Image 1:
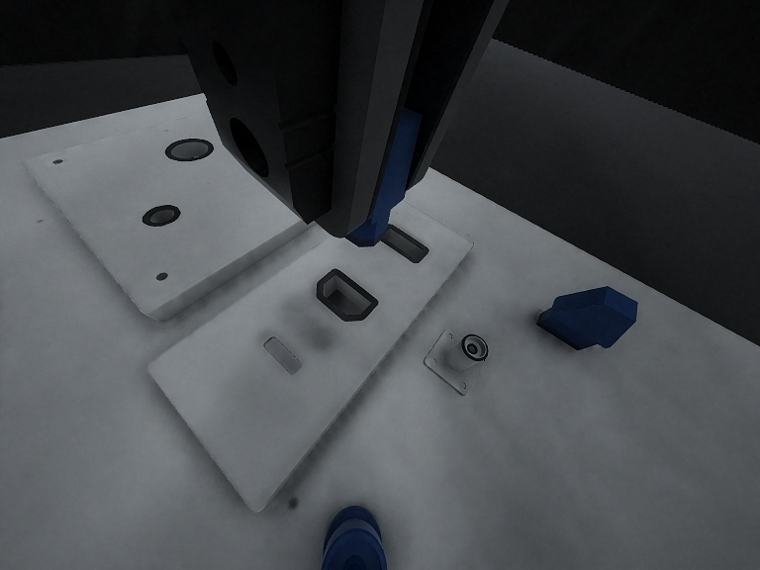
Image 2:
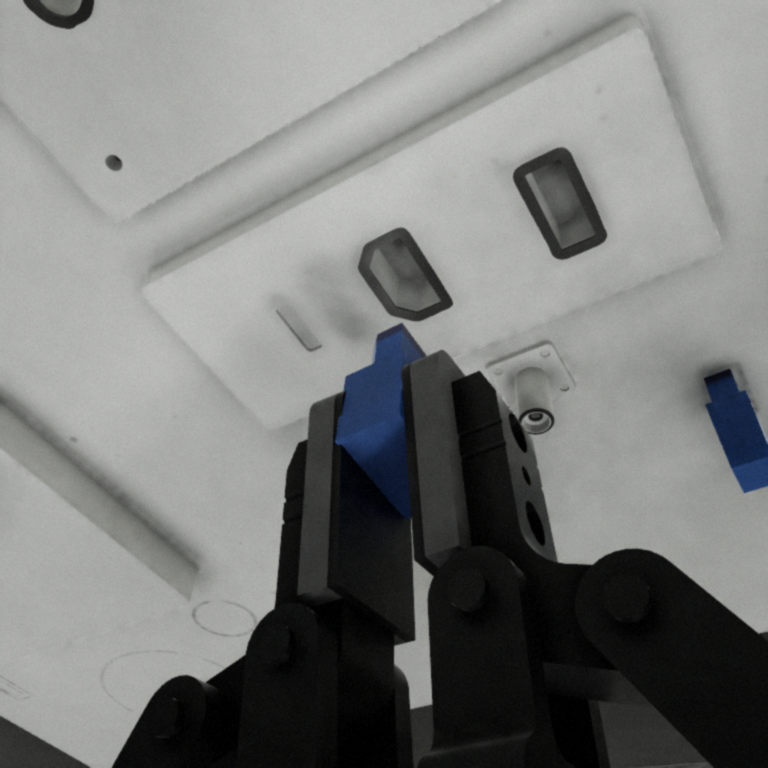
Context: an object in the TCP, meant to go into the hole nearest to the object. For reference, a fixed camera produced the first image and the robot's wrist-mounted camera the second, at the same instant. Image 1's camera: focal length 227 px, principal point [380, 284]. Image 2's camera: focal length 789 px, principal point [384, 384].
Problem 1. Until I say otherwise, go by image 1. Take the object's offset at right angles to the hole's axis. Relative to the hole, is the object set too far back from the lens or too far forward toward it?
Too far back from the lens, 3.1 mm.

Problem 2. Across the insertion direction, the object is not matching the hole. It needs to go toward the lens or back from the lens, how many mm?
Toward the lens, 3.1 mm.

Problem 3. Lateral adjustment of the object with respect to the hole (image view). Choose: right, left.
Left
